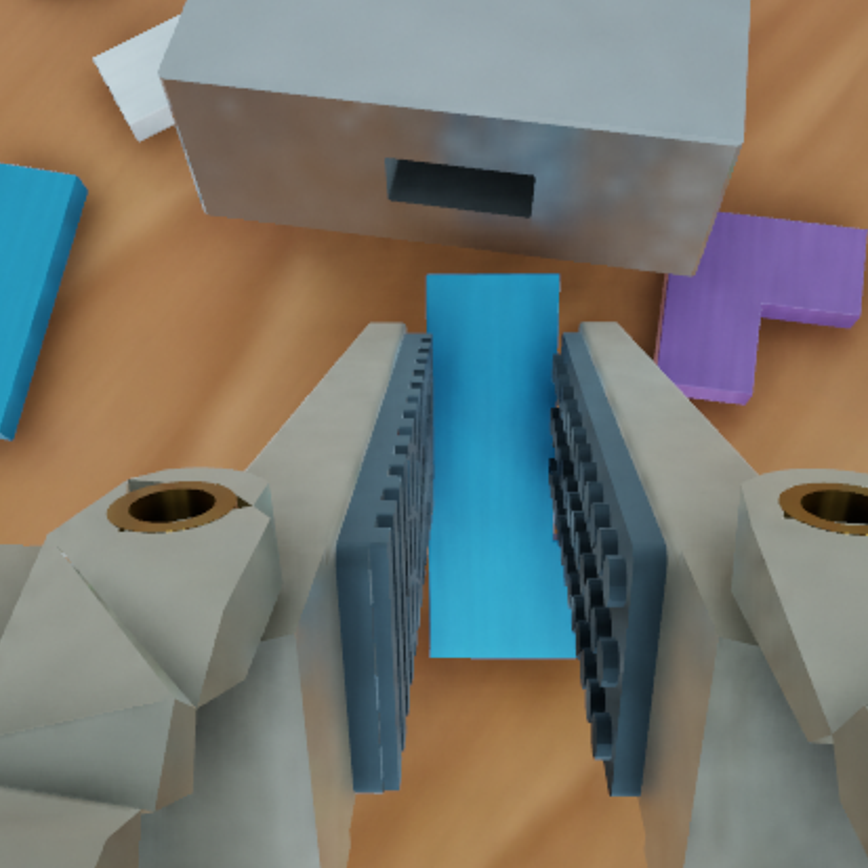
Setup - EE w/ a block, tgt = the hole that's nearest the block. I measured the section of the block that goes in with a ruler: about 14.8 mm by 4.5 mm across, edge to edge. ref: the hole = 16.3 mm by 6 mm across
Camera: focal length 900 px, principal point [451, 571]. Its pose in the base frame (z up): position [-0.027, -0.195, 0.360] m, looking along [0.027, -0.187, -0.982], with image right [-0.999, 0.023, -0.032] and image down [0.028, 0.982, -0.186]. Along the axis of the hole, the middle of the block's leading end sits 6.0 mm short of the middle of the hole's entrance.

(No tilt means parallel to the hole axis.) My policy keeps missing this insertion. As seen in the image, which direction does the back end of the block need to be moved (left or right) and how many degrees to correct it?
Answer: Left, 12 degrees
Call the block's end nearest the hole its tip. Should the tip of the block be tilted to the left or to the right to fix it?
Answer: The tip should be tilted to the right.
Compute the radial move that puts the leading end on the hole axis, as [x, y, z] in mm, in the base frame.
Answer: [4.4, -2.1, 5.9]
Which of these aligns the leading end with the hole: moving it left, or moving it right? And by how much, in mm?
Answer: 5.4 mm left
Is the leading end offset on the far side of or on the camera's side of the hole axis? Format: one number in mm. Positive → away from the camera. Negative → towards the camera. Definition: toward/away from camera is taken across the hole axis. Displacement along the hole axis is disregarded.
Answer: 5.4
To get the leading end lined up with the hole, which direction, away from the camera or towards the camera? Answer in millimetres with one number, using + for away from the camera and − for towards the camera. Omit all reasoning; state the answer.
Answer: -5.4
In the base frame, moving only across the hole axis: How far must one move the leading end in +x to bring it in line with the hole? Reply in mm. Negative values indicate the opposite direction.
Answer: 4.4
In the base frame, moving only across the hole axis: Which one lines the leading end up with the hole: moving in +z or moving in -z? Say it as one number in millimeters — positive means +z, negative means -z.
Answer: 5.9
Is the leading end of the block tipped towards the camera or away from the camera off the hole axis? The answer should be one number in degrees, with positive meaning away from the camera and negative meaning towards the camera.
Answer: -36
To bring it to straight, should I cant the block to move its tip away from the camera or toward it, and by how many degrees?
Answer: Tip away from the camera, 36°
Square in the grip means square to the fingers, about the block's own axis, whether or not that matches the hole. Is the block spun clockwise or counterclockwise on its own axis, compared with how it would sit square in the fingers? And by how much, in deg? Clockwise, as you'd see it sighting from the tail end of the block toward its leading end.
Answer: 1 deg clockwise
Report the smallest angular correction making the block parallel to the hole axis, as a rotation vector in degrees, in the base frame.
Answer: [37, -5, -8]
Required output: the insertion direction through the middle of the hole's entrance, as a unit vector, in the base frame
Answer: [-0.17, -0.96, -0.21]
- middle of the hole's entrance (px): [459, 188]
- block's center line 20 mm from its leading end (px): [491, 453]
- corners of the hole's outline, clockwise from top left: [384, 157], [535, 175], [531, 218], [387, 200]
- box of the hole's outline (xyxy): [384, 157, 535, 218]
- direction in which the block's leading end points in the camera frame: [0.00, -0.97, -0.24]
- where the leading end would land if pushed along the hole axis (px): [499, 234]
